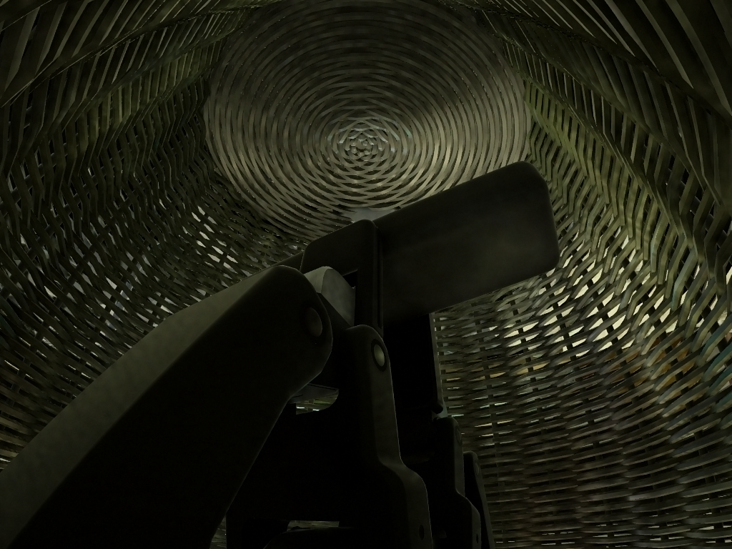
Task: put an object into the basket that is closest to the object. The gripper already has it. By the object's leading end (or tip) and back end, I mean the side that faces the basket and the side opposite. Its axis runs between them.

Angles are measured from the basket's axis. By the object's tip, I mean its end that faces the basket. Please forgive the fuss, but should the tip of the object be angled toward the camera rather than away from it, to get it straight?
Yes
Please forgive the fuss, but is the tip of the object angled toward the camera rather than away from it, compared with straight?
No
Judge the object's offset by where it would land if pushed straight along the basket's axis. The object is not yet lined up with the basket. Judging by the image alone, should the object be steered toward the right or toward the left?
Toward the left
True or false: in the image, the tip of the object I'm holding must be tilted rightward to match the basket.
True
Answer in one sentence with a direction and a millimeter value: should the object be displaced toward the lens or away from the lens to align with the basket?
It should be displaced 22.5 mm away from the lens.
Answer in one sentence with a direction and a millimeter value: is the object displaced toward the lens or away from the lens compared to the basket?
It is displaced 22.5 mm toward the lens.
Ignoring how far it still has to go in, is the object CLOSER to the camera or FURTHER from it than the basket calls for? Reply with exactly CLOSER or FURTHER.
CLOSER
